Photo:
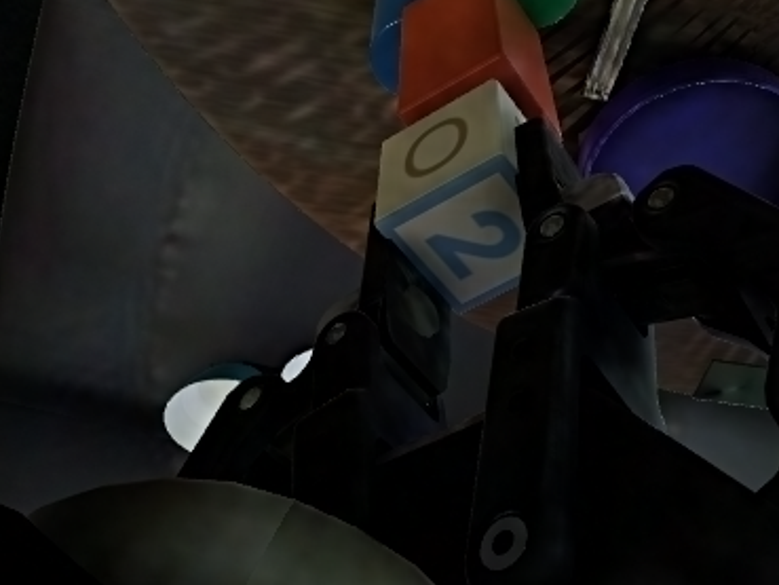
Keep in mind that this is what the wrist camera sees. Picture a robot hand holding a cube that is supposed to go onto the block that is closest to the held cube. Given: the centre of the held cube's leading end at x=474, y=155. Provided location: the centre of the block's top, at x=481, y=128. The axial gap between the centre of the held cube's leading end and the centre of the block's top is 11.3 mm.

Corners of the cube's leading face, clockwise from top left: x=380, y=140, x=494, y=74, x=564, y=170, x=455, y=228
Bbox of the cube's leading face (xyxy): [380, 74, 564, 228]
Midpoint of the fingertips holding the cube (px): x=478, y=190
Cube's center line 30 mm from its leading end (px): x=478, y=239
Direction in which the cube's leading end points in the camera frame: [-0.05, -0.56, 0.82]
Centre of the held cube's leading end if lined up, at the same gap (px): x=483, y=155
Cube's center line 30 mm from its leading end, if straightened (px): x=480, y=239
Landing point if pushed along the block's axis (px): x=472, y=129

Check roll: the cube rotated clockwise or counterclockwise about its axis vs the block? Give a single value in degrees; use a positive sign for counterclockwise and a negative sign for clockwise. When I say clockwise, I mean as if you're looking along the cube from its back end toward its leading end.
1

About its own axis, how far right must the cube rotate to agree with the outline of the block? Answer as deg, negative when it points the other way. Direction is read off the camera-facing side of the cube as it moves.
1

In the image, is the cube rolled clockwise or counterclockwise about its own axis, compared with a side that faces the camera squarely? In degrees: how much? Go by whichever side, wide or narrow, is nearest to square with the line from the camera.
Counterclockwise, 30°

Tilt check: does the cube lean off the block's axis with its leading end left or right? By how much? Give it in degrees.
Right, 1°

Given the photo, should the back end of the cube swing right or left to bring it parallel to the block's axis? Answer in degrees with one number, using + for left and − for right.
-1

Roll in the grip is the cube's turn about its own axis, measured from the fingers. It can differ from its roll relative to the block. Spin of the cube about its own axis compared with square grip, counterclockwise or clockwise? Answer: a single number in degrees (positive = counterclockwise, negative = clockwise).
1
